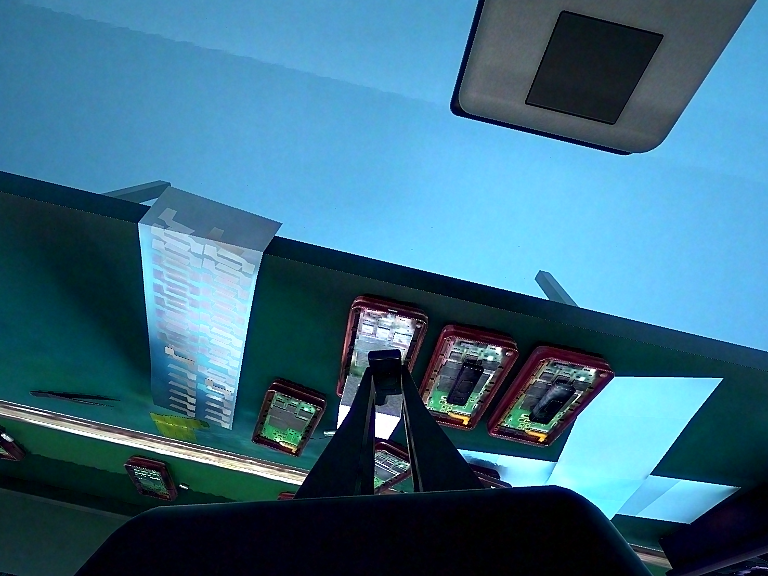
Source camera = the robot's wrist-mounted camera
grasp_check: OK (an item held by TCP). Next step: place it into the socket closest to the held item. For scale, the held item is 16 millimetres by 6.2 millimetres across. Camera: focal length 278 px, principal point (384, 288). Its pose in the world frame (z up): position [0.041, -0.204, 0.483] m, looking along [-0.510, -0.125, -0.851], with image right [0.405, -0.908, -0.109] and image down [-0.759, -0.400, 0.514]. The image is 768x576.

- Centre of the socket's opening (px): (372, 395)
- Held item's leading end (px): (389, 391)
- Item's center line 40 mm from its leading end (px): (385, 359)
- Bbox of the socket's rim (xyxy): [355, 384, 388, 405]
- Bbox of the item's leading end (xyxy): [375, 386, 402, 397]
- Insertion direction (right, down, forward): [-0.16, 0.66, 0.73]
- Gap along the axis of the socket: 15.9 mm
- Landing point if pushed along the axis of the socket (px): (384, 401)

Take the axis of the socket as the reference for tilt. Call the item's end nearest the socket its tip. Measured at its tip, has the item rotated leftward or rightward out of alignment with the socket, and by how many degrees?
Rightward, 12°

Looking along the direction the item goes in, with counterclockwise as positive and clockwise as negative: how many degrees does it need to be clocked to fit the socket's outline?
-12°

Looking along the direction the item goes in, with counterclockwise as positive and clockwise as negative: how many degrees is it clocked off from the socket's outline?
12°

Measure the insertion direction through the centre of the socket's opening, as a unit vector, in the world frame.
[-0.94, -0.22, -0.26]

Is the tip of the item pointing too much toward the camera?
No

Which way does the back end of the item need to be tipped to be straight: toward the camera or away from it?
The back end needs to be tipped away from the camera.

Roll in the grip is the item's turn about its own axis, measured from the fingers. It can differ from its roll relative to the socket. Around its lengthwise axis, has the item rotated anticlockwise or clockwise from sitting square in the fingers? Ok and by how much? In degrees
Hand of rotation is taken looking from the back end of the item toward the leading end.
Anticlockwise, 1 degree

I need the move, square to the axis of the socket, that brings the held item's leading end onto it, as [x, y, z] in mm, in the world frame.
[-1.3, 8.5, -2.2]

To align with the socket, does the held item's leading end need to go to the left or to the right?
Left

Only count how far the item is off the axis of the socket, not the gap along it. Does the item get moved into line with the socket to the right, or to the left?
left

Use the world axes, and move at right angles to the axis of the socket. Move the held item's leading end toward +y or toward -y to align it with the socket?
+y

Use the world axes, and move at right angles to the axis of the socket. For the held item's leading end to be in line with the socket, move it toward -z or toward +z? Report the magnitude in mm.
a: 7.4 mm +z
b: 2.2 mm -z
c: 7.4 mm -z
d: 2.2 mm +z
b
